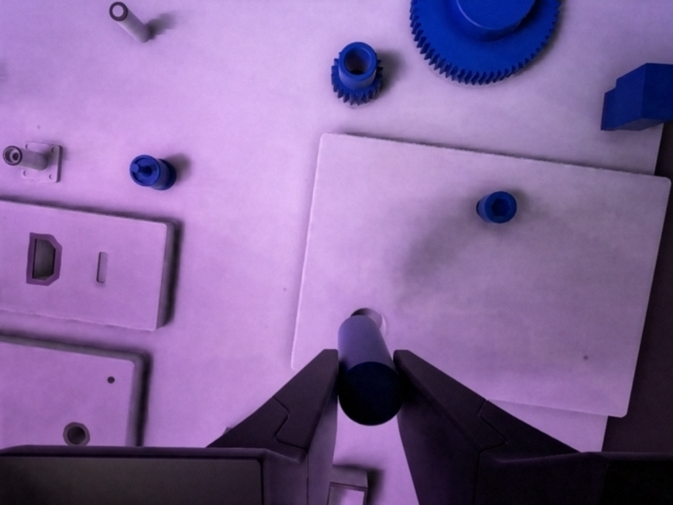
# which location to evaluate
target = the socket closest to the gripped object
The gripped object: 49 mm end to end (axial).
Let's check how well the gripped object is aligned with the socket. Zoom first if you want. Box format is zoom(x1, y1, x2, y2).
zoom(290, 270, 440, 420)
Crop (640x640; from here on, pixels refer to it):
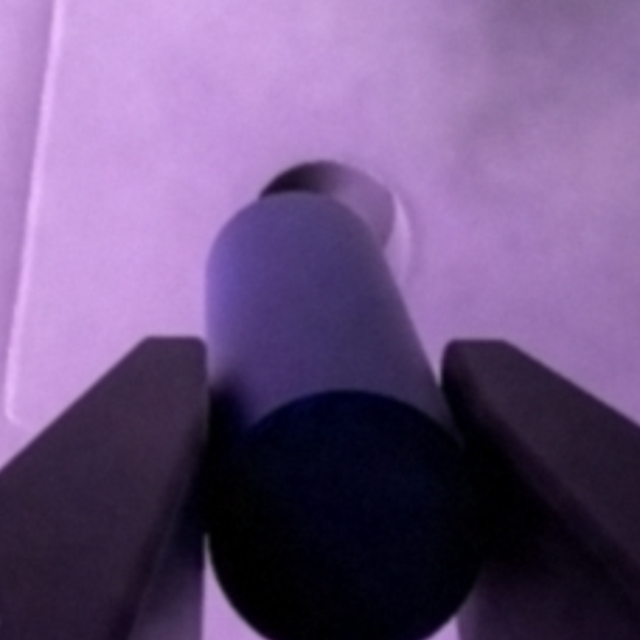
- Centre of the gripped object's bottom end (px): (295, 280)
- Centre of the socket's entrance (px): (326, 241)
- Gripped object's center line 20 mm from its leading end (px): (310, 356)
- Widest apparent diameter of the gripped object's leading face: 183 px
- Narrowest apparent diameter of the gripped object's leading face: 179 px
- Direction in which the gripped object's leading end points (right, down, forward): [0.00, -0.06, 1.00]
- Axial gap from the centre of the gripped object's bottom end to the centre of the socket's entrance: 2.71 cm
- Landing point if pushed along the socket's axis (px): (286, 206)

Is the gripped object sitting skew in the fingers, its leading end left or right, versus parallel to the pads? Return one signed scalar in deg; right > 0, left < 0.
0

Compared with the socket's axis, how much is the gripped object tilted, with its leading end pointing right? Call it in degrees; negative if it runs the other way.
-1

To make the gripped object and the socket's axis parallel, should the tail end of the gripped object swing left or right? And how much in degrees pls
1° left

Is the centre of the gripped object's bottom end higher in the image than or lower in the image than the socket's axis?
Higher
